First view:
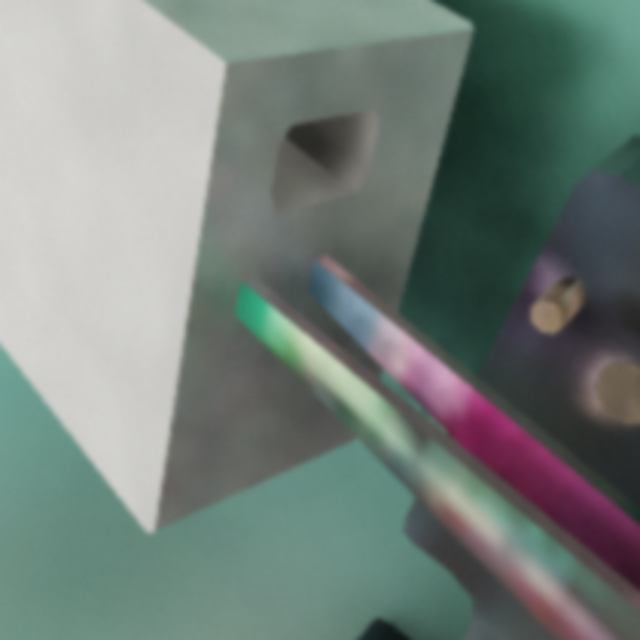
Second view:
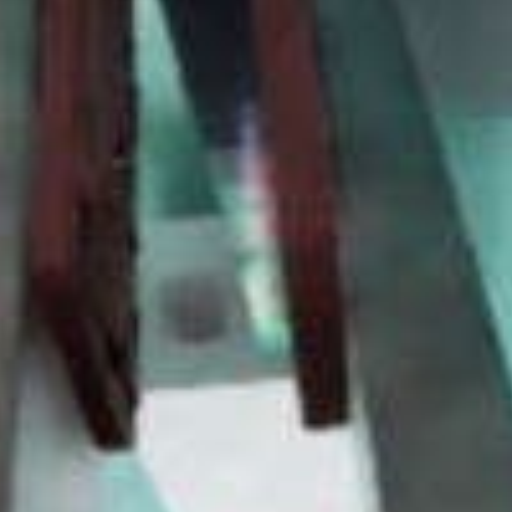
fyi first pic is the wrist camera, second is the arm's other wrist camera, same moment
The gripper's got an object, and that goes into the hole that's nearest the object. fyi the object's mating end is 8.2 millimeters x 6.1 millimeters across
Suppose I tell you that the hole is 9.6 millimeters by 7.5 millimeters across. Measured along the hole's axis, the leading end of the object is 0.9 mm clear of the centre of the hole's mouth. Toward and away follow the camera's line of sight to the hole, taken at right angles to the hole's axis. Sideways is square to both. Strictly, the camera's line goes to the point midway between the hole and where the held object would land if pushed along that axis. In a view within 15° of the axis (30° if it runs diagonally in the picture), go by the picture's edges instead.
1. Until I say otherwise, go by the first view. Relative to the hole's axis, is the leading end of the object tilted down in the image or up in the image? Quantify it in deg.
0 deg
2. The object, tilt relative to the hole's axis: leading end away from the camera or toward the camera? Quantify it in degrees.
toward, 1 deg
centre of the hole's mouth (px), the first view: (325, 161)
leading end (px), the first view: (281, 284)
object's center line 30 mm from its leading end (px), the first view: (575, 546)
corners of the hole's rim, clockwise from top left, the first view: (283, 127), (383, 107), (363, 191), (266, 216)
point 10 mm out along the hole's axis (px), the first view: (414, 229)
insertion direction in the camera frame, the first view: [-0.65, -0.49, 0.58]
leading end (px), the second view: (274, 316)
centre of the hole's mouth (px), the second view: (191, 307)
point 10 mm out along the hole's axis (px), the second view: (178, 264)
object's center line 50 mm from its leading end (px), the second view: (216, 26)
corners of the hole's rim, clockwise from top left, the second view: (160, 276), (220, 270), (224, 340), (161, 346)
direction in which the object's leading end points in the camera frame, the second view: [0.18, 0.60, 0.78]
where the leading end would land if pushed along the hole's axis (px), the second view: (275, 320)
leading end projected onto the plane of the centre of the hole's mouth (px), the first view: (274, 277)
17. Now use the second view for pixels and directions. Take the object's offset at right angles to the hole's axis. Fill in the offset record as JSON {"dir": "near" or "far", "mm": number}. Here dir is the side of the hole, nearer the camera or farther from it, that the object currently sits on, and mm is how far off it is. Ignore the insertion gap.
{"dir": "near", "mm": 4.5}
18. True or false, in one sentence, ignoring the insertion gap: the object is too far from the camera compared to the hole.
False, it is not too far from the camera.
